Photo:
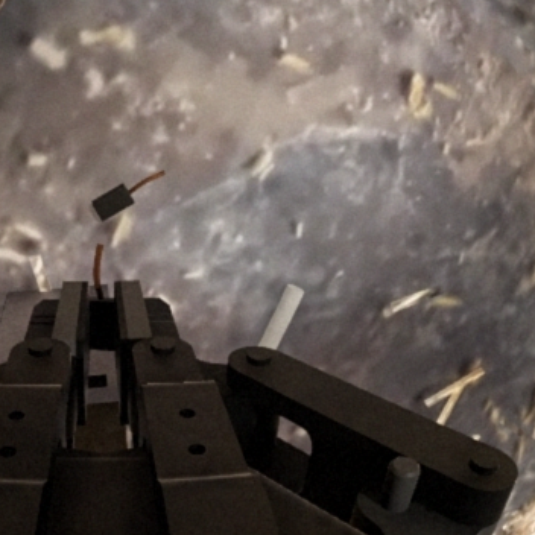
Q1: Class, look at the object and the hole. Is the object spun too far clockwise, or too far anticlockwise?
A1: clockwise
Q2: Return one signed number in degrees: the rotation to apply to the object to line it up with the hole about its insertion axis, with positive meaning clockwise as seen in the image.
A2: -14
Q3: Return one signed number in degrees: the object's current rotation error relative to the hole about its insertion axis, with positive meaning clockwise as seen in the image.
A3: 14
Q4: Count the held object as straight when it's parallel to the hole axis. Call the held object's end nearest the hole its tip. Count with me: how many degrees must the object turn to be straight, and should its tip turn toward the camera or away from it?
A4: 10 degrees, away from the camera.
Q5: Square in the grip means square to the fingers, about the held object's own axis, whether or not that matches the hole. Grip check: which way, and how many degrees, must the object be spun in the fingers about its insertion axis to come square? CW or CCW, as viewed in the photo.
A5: CCW 12°
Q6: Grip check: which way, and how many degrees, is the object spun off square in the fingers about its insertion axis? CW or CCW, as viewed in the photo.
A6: CW 12°
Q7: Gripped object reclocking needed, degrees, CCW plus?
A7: +12°
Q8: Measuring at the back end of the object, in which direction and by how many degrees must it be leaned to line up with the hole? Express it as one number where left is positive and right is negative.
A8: +4°
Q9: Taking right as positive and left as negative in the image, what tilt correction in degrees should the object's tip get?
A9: 4°
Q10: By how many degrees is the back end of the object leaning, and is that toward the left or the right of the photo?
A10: 4°, toward the right.
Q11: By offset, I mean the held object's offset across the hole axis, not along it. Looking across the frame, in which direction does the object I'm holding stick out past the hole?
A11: To the right.
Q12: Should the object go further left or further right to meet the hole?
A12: left
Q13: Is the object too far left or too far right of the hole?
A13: right
